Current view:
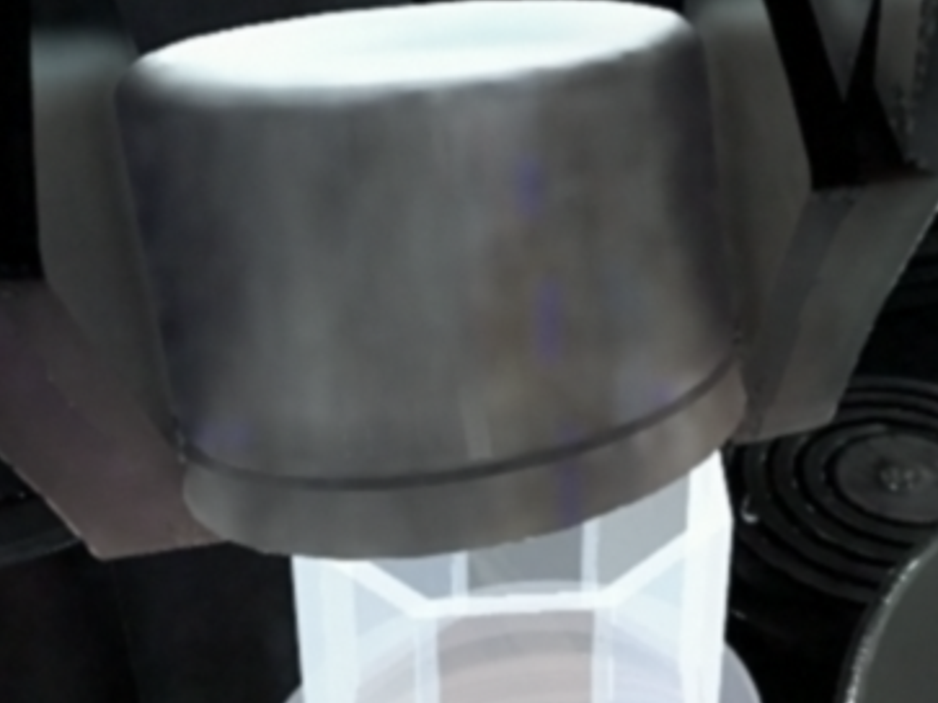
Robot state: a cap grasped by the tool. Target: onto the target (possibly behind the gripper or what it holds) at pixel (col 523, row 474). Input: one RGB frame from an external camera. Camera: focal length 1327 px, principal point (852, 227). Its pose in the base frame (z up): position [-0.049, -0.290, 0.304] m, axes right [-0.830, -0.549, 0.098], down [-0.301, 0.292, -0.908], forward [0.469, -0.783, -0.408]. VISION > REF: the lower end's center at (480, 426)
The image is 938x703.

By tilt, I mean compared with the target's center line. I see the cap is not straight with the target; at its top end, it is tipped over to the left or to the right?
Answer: It is tipped to the left.
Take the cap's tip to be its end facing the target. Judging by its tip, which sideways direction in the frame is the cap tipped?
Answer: Right
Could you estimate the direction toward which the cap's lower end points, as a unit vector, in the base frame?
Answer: [-0.18, 0.01, -0.98]
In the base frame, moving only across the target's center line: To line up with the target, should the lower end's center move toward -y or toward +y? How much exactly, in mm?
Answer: -y, 2.1 mm
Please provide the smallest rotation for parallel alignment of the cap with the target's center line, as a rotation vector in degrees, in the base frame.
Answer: [-1, -11, 0]
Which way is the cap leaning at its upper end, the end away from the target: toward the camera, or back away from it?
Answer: Back away from it
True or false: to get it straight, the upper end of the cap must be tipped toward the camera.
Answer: True
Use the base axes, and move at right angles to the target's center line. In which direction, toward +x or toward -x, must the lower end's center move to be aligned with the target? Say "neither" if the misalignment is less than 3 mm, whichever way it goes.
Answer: neither
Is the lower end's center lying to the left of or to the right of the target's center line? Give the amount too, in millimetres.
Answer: Left, 2.4 mm
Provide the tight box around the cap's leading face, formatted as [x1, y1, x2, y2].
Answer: [186, 326, 745, 573]
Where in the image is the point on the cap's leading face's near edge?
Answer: (471, 568)
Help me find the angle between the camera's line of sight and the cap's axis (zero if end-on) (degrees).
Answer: 66 deg
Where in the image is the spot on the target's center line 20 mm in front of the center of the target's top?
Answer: (522, 172)
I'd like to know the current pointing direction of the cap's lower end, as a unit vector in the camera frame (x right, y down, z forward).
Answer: [0.05, 0.95, 0.30]
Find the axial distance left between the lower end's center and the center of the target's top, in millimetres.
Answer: 3.9 mm
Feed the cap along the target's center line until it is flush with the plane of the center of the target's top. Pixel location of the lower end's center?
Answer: (481, 481)
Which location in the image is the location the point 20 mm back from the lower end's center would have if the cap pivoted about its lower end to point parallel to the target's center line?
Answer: (474, 108)
